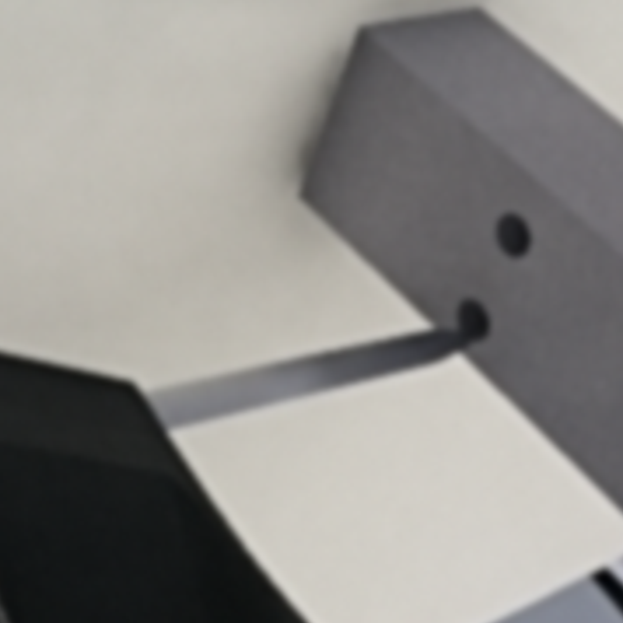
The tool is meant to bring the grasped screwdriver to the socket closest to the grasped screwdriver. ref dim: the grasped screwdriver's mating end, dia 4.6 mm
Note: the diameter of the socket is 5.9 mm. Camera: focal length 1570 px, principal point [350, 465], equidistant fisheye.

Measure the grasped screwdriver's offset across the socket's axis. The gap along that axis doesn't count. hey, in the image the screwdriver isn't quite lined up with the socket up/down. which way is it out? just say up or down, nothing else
down
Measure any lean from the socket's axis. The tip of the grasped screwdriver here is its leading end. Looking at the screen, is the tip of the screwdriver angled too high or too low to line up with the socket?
Too low
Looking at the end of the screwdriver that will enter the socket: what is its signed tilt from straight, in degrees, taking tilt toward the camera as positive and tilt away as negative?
-13°
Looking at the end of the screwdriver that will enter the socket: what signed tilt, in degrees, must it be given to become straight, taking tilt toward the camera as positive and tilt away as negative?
13°
